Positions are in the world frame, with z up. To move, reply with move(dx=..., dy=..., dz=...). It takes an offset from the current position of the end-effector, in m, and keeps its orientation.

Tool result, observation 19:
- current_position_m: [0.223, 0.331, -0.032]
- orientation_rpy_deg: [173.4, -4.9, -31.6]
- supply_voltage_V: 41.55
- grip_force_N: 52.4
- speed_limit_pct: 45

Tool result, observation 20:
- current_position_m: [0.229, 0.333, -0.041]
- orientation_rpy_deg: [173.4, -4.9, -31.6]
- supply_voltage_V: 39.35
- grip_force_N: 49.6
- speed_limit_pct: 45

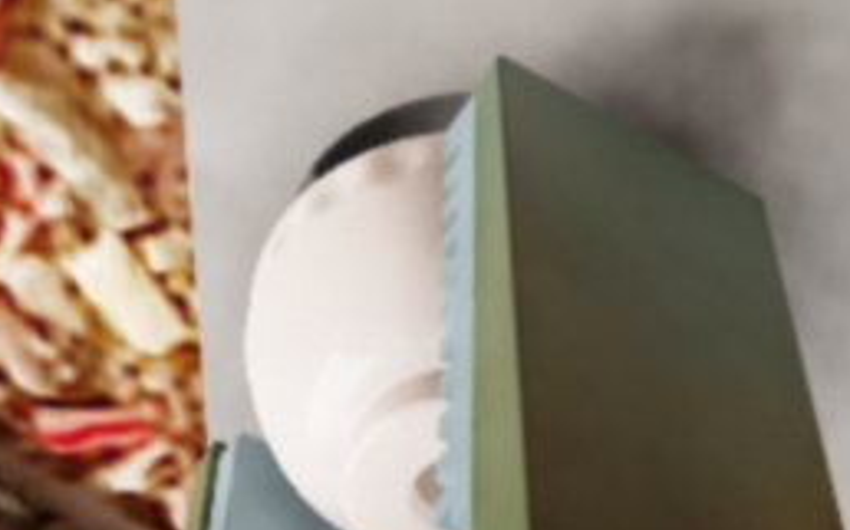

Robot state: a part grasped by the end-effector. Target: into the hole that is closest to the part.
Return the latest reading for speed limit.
45%
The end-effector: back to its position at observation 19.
move(dx=-0.006, dy=-0.002, dz=0.009)
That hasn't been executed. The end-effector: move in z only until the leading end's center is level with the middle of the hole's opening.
move(dx=0.000, dy=0.000, dz=-0.005)
